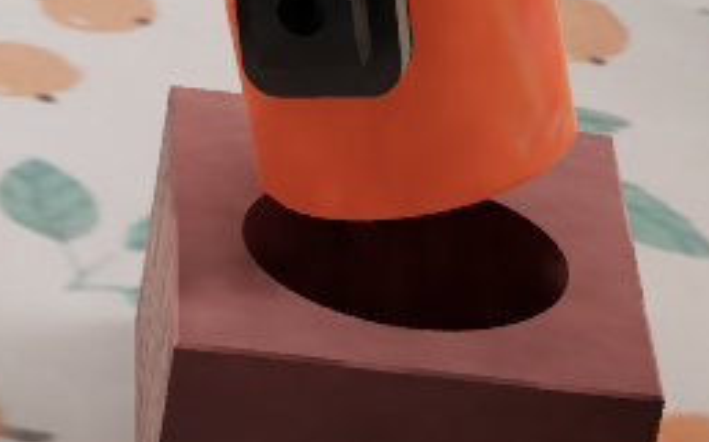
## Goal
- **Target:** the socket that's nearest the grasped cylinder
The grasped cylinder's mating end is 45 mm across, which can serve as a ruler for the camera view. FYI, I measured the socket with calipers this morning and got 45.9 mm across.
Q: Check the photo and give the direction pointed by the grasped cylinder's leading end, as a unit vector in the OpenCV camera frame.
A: [0.20, 0.90, 0.40]

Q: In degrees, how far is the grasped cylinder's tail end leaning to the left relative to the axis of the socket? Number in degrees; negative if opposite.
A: 19

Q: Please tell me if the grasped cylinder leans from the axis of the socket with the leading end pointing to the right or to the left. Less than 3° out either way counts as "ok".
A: Right

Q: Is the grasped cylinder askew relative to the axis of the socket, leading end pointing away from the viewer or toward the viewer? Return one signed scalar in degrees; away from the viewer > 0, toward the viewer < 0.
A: -3

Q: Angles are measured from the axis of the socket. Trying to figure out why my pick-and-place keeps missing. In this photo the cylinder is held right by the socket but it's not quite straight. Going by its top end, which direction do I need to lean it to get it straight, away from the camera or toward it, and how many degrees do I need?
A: Toward the camera, 3°

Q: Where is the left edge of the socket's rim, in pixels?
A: (243, 221)

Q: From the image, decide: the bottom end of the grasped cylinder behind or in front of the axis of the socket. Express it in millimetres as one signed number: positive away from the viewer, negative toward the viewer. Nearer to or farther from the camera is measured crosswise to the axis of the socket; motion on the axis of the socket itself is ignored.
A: 10.6

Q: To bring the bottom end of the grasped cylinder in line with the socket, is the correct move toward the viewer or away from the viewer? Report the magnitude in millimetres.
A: 10.6 mm toward

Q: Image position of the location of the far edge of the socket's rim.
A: (418, 176)

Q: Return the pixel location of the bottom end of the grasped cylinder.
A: (418, 158)

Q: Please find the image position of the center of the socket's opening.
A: (405, 249)

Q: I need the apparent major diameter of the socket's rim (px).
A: 330

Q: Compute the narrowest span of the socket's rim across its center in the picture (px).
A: 149

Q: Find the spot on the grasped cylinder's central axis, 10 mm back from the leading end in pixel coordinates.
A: (407, 92)
